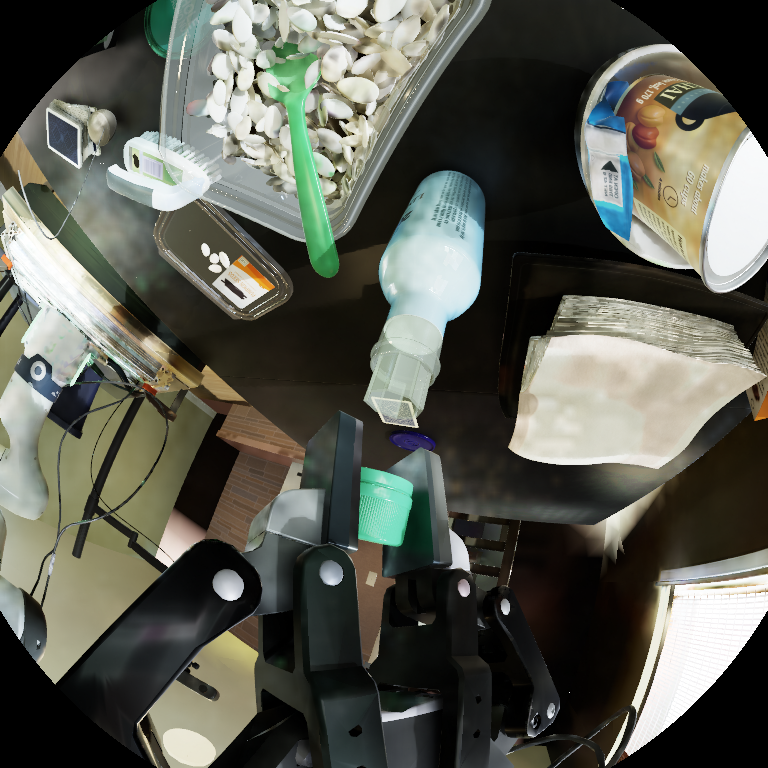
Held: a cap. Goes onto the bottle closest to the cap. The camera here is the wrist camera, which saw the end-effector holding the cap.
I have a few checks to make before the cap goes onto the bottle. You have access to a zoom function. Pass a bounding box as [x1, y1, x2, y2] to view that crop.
[240, 370, 470, 600]
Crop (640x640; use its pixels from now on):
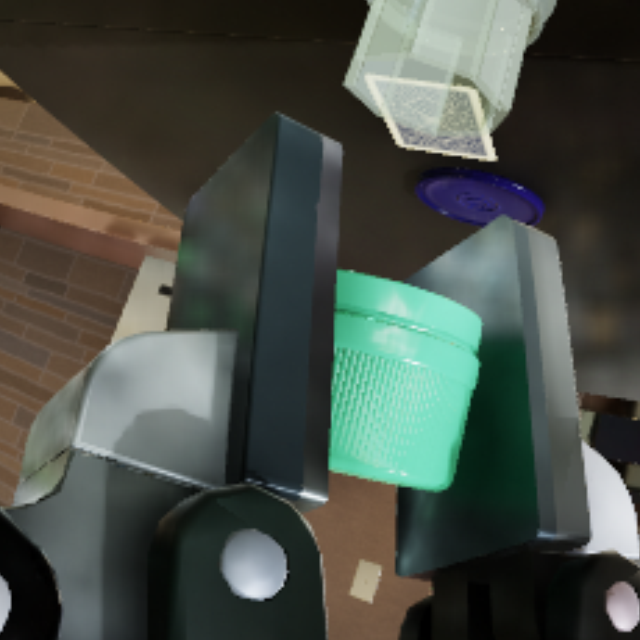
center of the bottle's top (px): [424, 97]
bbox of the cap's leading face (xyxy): [253, 262, 482, 333]
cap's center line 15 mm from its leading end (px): [335, 437]
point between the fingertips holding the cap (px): [372, 219]
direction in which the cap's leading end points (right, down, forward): [0.20, -0.84, 0.50]
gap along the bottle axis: 26.2 mm
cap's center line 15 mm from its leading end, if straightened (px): [326, 435]
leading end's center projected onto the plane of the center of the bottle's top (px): [429, 92]
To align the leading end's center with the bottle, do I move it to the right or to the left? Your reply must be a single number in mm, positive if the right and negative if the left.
-0.4
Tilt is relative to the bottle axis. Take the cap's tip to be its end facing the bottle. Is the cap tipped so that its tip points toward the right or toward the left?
Its tip points toward the left.
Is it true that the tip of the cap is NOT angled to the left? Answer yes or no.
no
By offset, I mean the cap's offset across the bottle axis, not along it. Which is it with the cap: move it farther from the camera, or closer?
Move it farther from the camera, 1.7 mm.
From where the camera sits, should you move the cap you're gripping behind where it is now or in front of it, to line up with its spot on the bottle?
Behind
